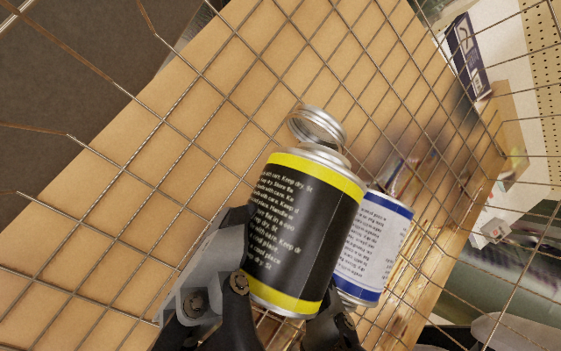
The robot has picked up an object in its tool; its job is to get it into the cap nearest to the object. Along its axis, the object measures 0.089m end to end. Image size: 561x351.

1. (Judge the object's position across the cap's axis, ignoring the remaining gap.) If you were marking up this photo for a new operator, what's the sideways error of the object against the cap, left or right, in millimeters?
Right, 14.2 mm

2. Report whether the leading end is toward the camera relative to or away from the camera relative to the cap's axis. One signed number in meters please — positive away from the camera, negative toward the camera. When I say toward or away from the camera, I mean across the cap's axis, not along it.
-0.0052

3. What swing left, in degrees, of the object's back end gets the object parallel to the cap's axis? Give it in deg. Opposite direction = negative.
9

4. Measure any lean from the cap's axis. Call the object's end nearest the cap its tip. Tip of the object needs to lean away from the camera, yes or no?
No
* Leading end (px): (322, 157)
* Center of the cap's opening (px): (312, 137)
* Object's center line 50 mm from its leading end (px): (292, 223)
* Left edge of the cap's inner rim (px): (287, 121)
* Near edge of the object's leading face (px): (330, 148)
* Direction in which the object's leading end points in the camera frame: [0.43, -0.89, 0.16]
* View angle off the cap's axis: 69°
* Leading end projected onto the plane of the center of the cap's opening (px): (330, 146)
